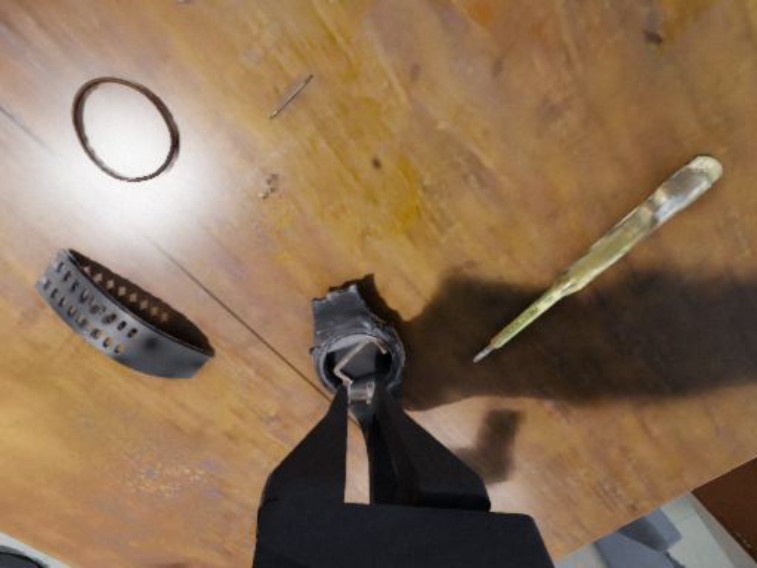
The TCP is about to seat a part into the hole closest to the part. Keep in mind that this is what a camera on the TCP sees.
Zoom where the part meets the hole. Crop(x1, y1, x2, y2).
crop(290, 280, 440, 430)
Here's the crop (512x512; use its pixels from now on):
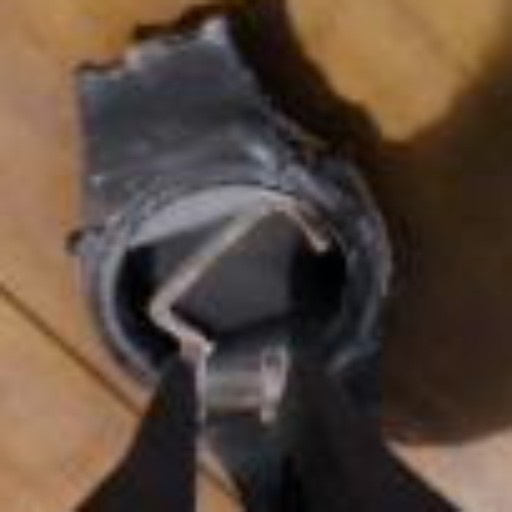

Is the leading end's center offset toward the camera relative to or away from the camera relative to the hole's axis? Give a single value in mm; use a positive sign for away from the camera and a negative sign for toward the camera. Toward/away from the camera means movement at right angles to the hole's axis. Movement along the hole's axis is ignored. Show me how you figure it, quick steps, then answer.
Leading end at [234, 372], hole at [234, 294]
Gap along the axis ≈ 20.9 mm
Pushed straight in, it lands at [233, 284]
Its miss has a component of 10.5 px toward the camera
Scale that way ≈ 5.55 px/mm
Offset = 10.5 / 5.55 = 1.9 mm
Final answer: -1.9

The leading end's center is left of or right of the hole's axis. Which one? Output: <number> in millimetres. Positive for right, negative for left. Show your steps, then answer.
Leading end at [234, 372], hole at [234, 294]
Gap along the axis ≈ 20.9 mm
Pushed straight in, it lands at [233, 284]
Its miss has a component of 1.4 px left
Scale that way ≈ 6.6 px/mm
Offset = 1.4 / 6.6 = 0.2 mm
Final answer: -0.2

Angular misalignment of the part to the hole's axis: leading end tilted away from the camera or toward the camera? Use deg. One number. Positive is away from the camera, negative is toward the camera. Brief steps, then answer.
If it were straight, the part would be seen about 38° from end-on
It's seen about 52° from end-on
Its back end leans 52 - 38 = 14° away from the camera, so its leading end points toward the camera
Final answer: -14

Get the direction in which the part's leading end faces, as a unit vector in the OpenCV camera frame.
[-0.03, -0.58, 0.81]

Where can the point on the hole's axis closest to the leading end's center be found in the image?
[236, 384]
